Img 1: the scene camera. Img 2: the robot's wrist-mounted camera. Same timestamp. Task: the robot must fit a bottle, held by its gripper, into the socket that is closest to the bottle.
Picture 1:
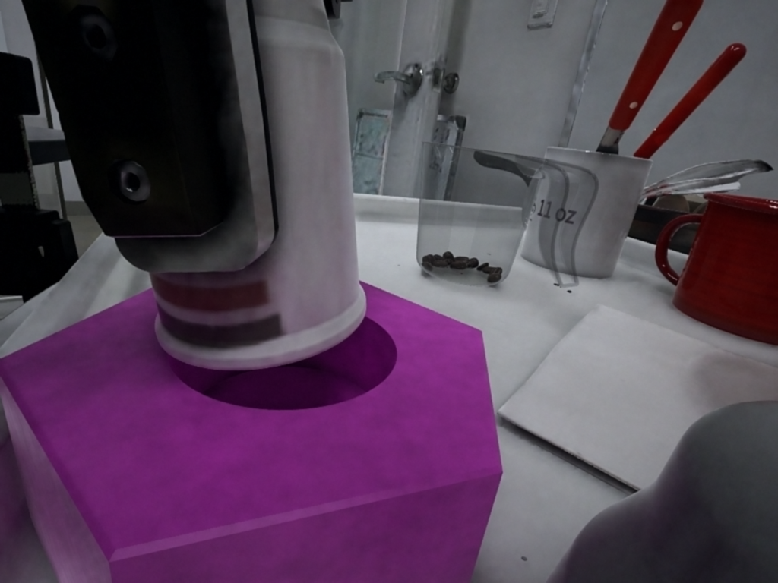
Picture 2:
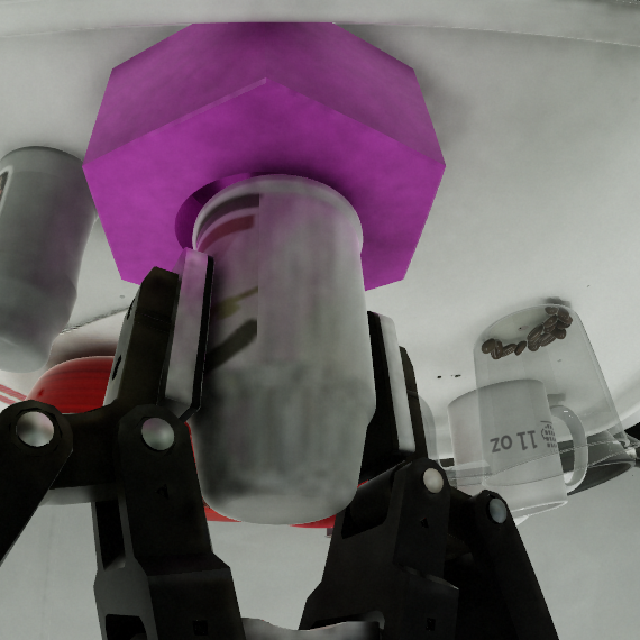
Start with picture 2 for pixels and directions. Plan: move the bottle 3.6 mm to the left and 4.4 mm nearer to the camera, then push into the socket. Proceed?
No. That move goes the wrong way. Swing the bottle's tail end 9° further from the camera, pivoting on its leading end. Move the bottle 3.6 mm to the left and 4.4 mm further from the camera. Then push it straight in.
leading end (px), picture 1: (268, 314)
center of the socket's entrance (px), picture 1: (290, 341)
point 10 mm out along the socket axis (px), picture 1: (292, 300)
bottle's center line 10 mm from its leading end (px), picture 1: (262, 272)
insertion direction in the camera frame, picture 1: [-0.13, 0.93, 0.35]
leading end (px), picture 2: (277, 238)
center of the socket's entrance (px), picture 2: (263, 232)
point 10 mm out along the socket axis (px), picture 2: (264, 263)
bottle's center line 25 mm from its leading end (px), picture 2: (278, 315)
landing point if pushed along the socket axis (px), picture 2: (277, 222)
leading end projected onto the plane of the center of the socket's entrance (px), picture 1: (267, 335)
